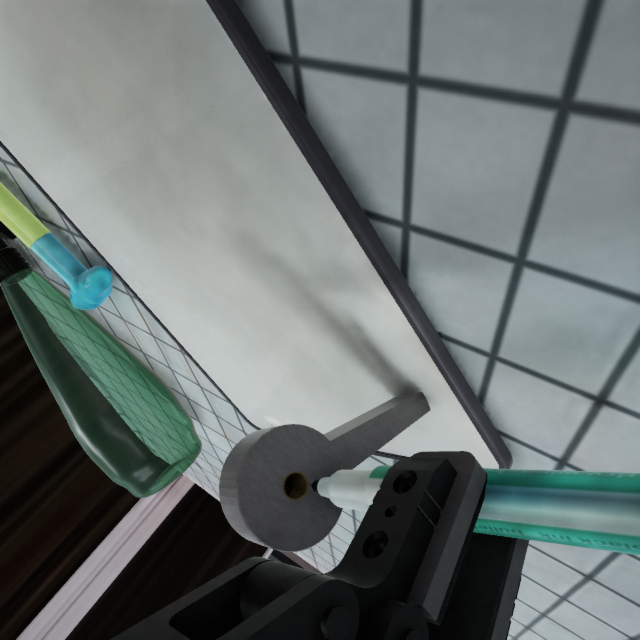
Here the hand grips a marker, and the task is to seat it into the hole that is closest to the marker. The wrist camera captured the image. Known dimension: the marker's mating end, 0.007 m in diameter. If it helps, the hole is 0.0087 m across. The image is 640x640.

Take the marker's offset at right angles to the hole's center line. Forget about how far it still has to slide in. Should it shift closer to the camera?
Yes

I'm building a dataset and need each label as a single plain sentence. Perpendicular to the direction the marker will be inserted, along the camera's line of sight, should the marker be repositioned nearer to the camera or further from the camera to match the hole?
It should be repositioned nearer to the camera.

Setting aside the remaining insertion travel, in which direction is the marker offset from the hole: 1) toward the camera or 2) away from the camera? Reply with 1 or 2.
2

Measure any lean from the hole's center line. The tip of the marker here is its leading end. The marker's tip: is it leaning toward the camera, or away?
toward

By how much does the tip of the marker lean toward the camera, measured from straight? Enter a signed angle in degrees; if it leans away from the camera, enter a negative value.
10.7°
